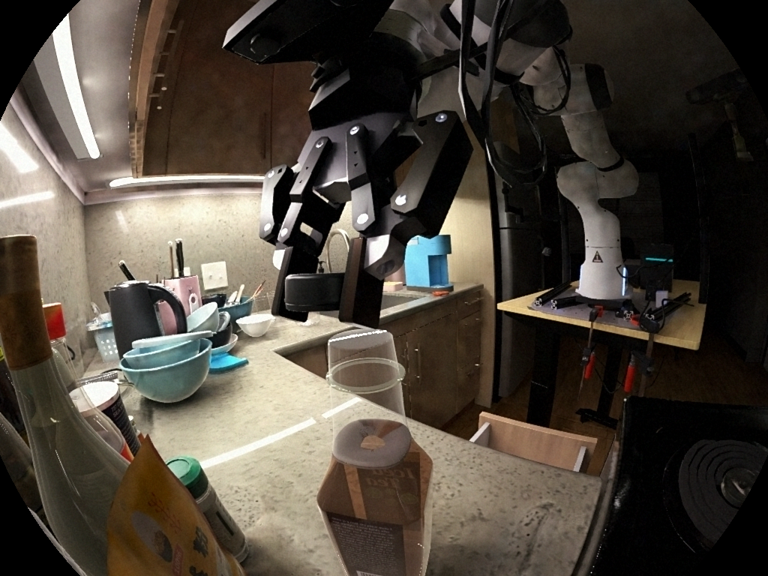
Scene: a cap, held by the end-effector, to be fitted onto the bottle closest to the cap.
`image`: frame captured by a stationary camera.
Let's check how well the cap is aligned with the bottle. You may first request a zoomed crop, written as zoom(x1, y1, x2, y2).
zoom(230, 200, 450, 420)
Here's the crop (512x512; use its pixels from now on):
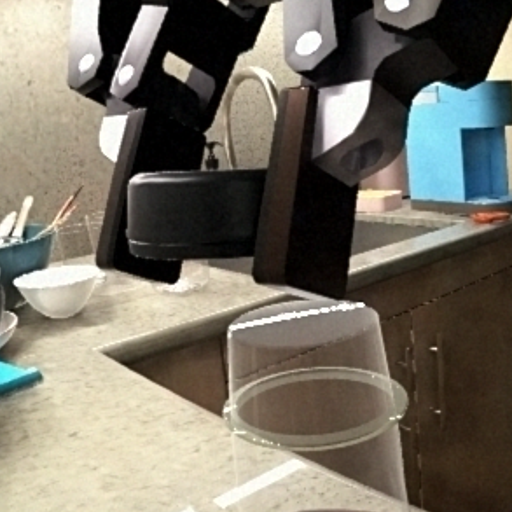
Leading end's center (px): (222, 247)
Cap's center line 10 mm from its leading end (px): (220, 200)
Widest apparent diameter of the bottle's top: 151 px
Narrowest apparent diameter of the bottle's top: 46 px
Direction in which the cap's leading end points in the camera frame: [0.03, 1.00, 0.05]
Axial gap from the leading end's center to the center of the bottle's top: 1.47 cm
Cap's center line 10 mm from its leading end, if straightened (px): (217, 200)
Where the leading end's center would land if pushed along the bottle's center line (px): (231, 314)
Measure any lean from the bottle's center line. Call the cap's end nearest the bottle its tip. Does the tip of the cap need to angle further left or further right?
Further right
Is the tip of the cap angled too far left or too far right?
Too far left
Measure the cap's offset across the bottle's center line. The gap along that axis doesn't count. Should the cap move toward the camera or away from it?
toward
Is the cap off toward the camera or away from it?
away
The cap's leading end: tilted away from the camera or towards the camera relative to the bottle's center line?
Towards
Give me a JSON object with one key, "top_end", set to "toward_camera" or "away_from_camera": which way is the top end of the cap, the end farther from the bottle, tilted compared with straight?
{"top_end": "away_from_camera"}
